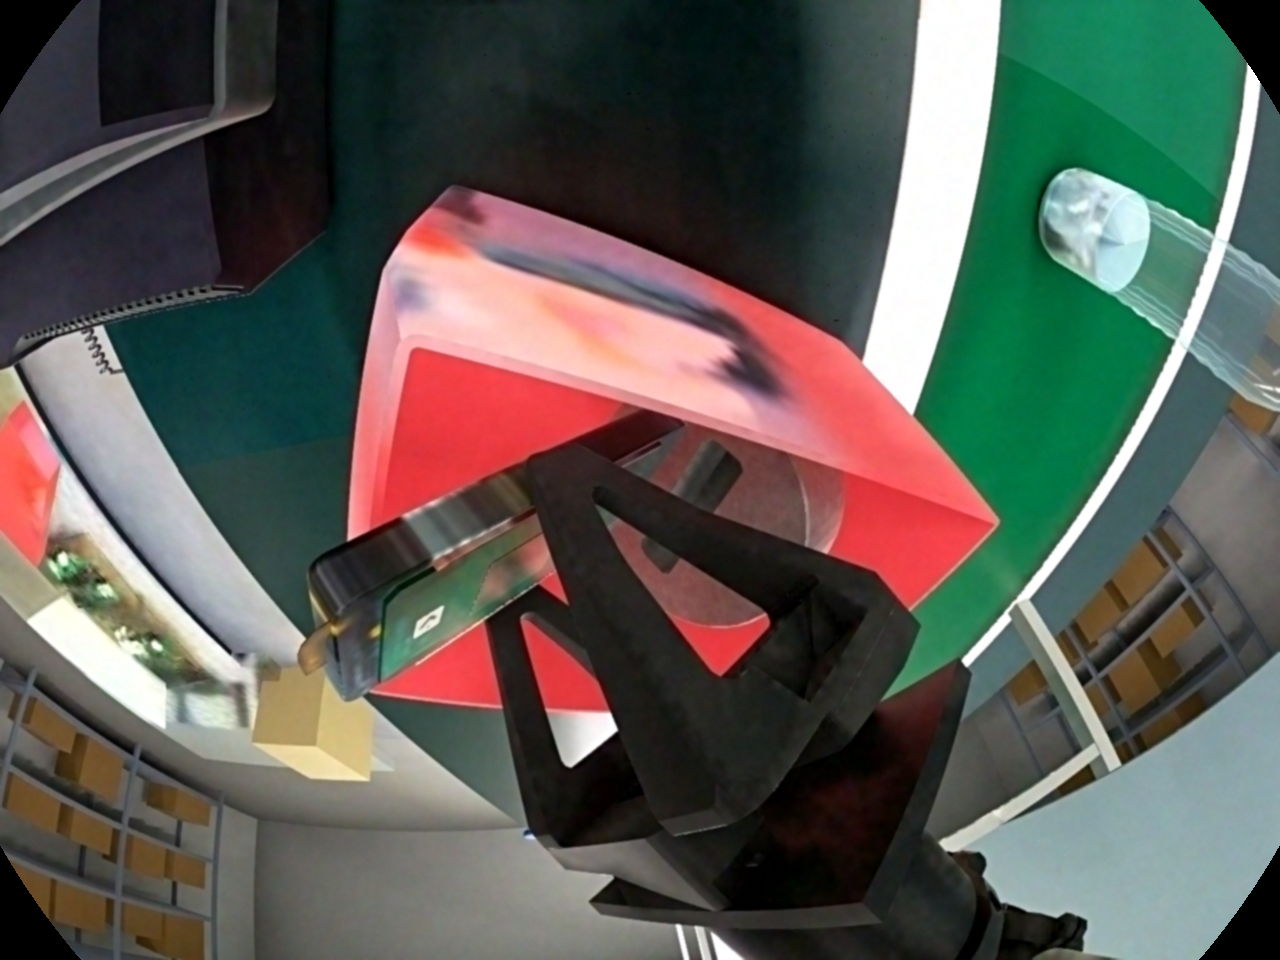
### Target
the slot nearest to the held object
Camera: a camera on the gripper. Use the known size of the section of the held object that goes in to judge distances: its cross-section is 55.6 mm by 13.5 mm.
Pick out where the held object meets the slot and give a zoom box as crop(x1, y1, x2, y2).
crop(200, 120, 910, 830)
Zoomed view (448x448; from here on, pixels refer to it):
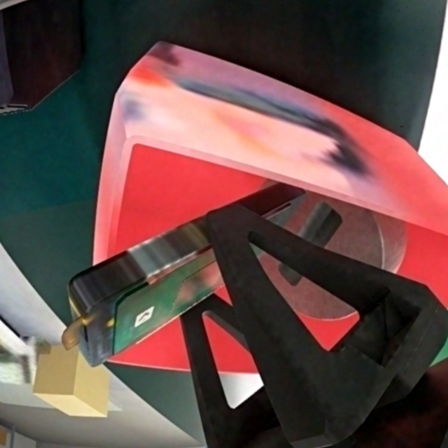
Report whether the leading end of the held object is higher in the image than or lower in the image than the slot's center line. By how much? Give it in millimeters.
Higher, 20.0 mm
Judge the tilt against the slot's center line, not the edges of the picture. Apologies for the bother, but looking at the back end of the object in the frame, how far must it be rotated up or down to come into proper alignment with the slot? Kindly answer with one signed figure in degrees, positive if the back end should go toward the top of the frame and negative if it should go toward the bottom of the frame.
+7°
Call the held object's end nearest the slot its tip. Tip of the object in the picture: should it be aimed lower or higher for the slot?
lower
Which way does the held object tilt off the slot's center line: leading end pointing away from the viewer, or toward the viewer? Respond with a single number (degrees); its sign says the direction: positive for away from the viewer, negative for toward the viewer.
1
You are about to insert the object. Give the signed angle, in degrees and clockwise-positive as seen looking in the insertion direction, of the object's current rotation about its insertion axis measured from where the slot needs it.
+6°
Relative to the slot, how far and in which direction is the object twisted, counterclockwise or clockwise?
It's twisted 6° clockwise.
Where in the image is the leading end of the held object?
(276, 219)
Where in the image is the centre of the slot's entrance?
(306, 246)
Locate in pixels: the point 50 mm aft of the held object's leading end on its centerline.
(208, 259)
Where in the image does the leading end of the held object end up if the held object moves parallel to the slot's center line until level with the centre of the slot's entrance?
(297, 212)
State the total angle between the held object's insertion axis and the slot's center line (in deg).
7 degrees
